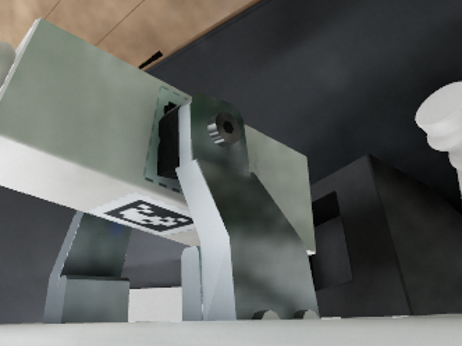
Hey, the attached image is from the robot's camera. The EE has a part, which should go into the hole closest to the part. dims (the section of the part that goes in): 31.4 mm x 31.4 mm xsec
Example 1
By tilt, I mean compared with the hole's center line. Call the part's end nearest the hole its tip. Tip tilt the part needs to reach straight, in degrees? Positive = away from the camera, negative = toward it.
-10°
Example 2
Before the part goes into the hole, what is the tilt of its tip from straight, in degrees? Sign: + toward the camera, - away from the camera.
-10°
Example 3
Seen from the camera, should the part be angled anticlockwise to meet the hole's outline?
Yes
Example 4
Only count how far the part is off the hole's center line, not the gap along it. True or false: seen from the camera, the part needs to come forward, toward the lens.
False
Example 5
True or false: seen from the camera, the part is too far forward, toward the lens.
True
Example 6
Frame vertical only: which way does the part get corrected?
Toward the bottom
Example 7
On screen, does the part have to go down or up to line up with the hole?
Down
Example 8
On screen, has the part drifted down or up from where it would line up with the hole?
Up
